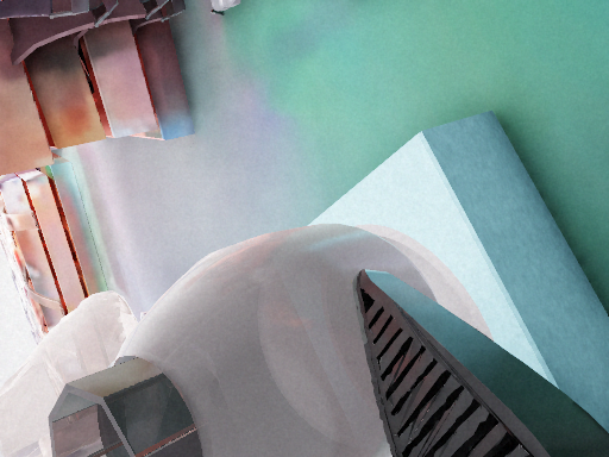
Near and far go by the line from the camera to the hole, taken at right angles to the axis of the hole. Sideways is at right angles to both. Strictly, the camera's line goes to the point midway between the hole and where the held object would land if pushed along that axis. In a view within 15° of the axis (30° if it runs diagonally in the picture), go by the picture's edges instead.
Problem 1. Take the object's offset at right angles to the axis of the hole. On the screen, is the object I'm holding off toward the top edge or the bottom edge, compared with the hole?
top
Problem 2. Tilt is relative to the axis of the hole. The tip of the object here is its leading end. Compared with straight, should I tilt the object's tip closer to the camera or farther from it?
Closer to the camera.
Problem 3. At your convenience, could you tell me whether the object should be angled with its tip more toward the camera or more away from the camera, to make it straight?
Toward
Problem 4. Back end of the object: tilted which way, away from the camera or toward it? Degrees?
Toward the camera, 22.5°
